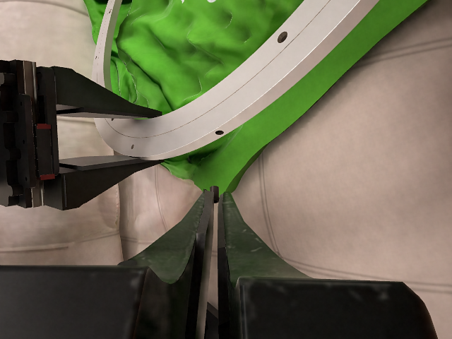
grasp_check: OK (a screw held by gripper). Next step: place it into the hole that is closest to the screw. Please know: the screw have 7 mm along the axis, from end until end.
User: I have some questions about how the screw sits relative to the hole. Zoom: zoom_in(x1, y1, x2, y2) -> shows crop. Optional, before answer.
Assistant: zoom_in(140, 100, 260, 220)
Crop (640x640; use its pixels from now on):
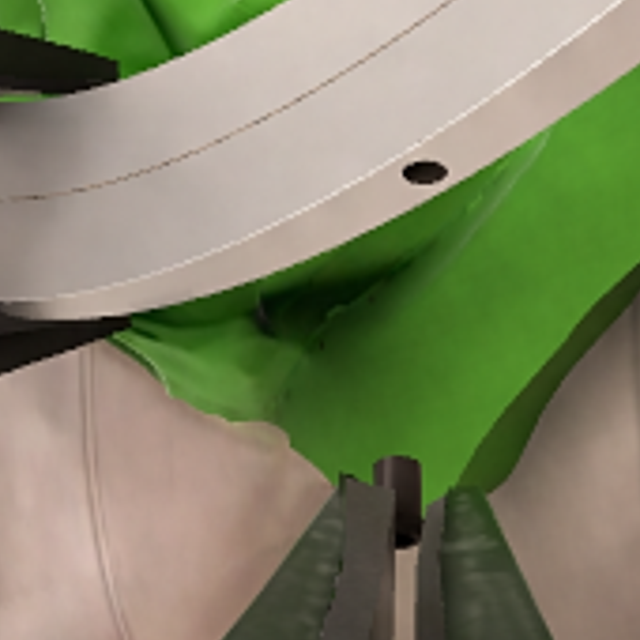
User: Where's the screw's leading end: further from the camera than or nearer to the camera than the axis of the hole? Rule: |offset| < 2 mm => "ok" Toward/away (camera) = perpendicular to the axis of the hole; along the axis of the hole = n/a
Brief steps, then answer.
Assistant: Leading end at (397, 466), hole at (425, 172)
Gap along the axis ≈ 32.8 mm
Pushed straight in, it lands at (390, 148)
Its miss has a component of 25.1 px nearer to the camera
Scale that way ≈ 5.56 px/mm
Offset = 25.1 / 5.56 = 4.5 mm
=> Nearer
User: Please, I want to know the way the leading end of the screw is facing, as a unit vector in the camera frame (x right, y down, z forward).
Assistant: [-0.03, -0.87, 0.49]
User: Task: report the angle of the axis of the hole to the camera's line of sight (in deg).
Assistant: 58°
